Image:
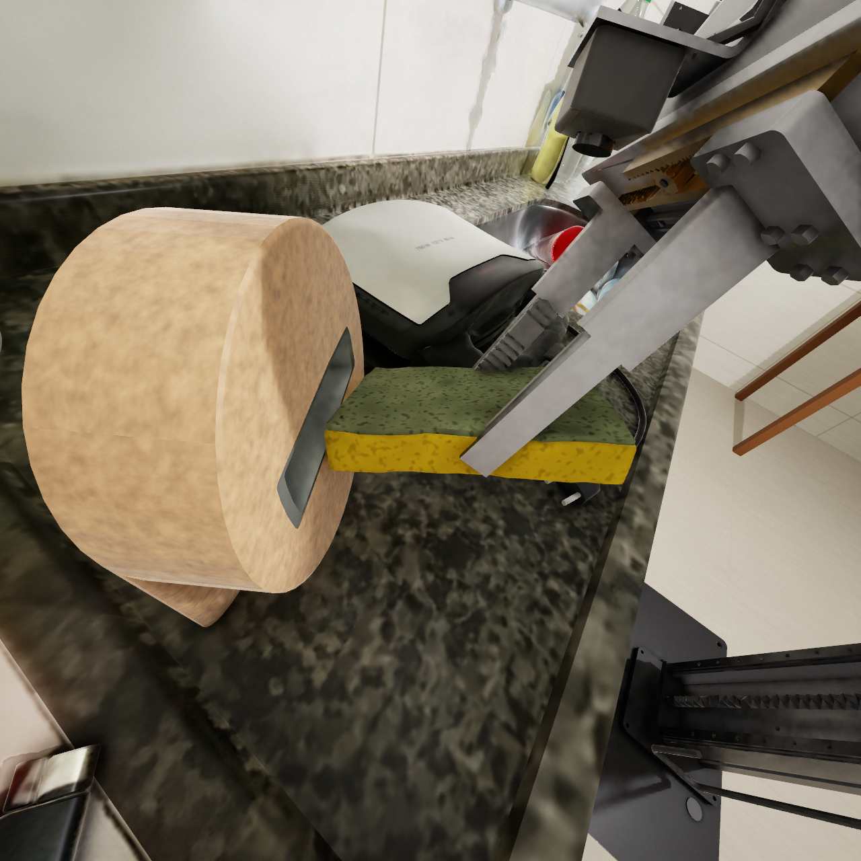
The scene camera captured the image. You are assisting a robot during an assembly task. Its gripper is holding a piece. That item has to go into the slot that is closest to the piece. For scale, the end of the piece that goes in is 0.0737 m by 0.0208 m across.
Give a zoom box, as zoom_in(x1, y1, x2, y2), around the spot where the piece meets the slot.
zoom_in(180, 220, 710, 750)
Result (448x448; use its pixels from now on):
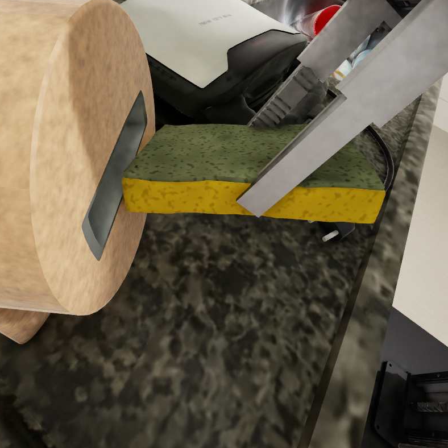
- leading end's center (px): [146, 159]
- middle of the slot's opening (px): [123, 161]
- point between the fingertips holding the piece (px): [247, 166]
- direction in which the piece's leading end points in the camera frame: [-1.00, -0.04, 0.08]
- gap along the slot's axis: 0.39 cm
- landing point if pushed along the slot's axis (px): [139, 158]
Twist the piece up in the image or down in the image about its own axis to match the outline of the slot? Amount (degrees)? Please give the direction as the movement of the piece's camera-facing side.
21.3° down
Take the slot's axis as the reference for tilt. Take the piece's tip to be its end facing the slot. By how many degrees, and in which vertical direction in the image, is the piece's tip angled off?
2.6° down
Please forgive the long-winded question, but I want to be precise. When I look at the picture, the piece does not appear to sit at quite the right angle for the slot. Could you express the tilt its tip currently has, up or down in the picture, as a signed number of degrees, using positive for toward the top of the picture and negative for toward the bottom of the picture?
-2.6°
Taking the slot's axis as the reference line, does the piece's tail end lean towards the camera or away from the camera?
towards
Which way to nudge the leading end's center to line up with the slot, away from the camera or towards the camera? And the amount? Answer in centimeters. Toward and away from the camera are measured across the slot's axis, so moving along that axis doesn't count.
2.55 cm towards
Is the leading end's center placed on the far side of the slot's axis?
yes
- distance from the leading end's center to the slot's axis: 2.56 cm
